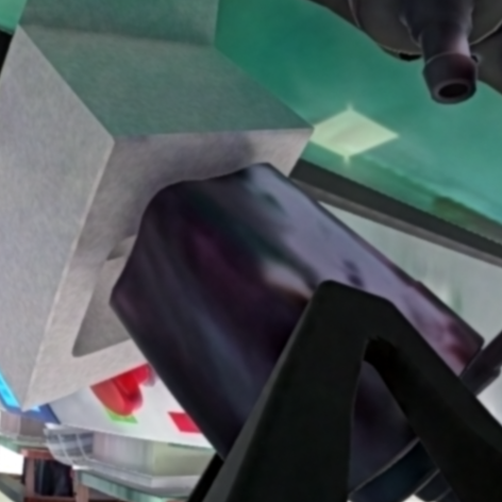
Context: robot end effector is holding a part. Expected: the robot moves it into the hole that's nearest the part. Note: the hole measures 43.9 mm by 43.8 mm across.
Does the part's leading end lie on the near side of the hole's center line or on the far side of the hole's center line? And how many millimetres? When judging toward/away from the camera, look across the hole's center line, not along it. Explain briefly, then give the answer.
Leading end at [189, 233], hole at [156, 286]
Gap along the axis ≈ 4.0 mm
Pushed straight in, it lands at [178, 221]
Its miss has a component of 34.5 px to the near side
Scale that way ≈ 1.86 px/mm
Offset = 34.5 / 1.86 = 18.5 mm
=> near side, 18.5 mm
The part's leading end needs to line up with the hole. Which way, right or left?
left
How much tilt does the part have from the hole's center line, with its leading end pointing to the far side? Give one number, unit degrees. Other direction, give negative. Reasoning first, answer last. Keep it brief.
If it were straight, the part would be seen about 63° from end-on
It's seen about 66° from end-on
Its tail end leans 66 - 63 = 3° to the far side, so its leading end points to the near side
=> -3
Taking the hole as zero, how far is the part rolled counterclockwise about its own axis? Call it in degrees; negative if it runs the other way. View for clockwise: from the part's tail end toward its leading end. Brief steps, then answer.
Across its leading end, its midline runs from [162, 286] to [221, 168]
Matched to the hole, that would run from [159, 288] to [225, 168]
So it's rolled about 4° counterclockwise
=> 4
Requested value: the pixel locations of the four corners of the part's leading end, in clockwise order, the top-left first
[152, 184], [275, 156], [214, 265], [101, 310]
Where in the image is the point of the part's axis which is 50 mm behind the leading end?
[348, 396]
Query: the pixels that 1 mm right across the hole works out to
3.8
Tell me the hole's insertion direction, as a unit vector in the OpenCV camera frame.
[-0.69, -0.59, 0.41]
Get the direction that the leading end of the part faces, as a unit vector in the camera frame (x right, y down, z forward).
[-0.69, -0.62, 0.38]
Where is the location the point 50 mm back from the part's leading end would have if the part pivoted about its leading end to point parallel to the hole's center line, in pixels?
[348, 395]
